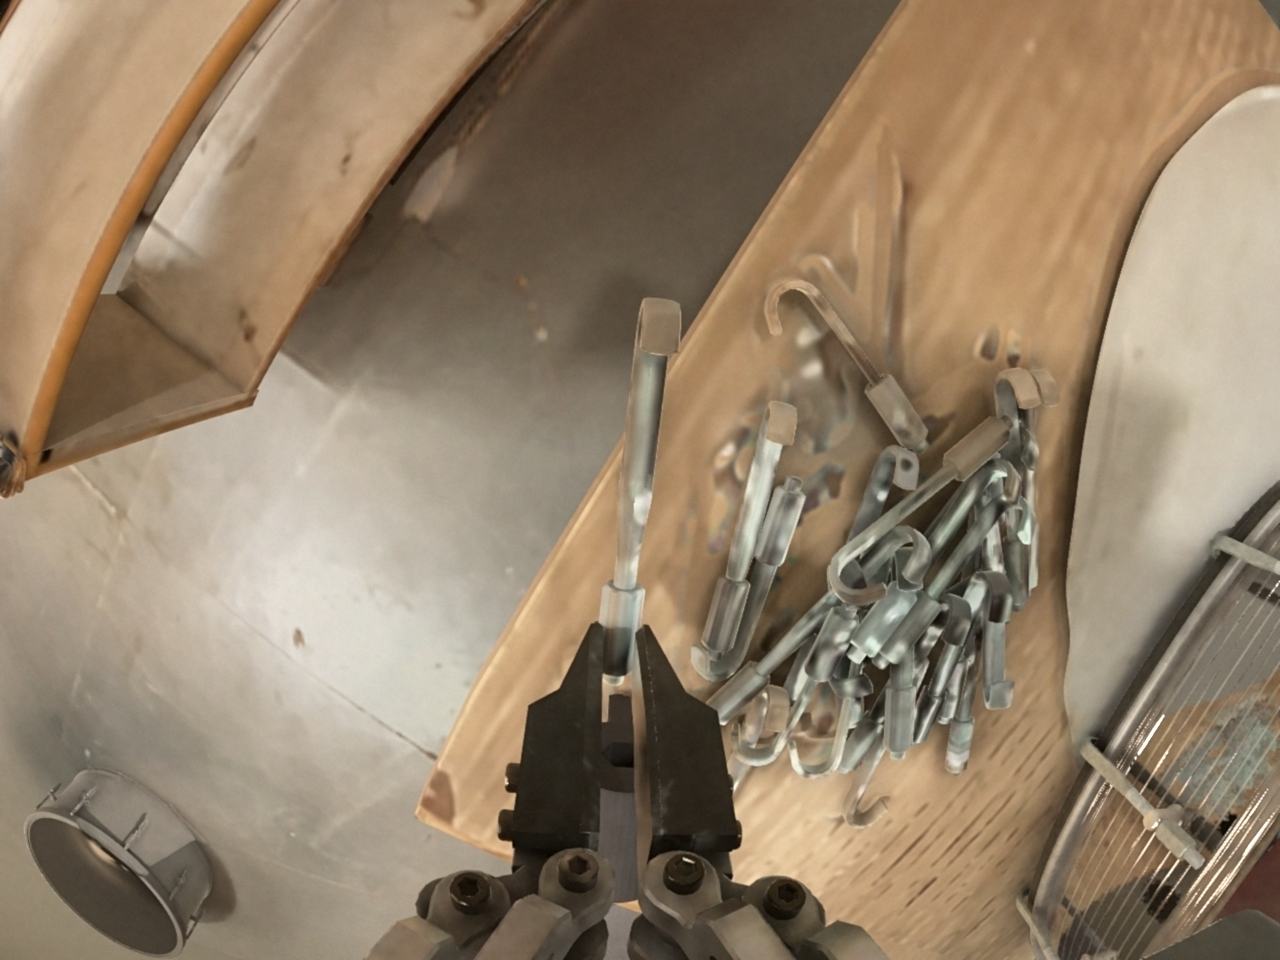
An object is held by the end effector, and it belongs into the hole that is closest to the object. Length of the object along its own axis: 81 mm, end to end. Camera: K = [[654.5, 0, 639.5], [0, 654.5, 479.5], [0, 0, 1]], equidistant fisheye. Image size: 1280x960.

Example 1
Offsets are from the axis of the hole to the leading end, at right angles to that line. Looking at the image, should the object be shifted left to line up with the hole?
No
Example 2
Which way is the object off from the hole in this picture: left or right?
left
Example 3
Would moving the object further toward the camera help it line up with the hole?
No
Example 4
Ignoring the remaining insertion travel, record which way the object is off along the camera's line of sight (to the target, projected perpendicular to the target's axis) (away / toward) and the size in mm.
Toward, 8 mm
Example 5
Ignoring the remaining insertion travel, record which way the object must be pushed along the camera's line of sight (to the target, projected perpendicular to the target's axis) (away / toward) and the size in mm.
Away, 8 mm
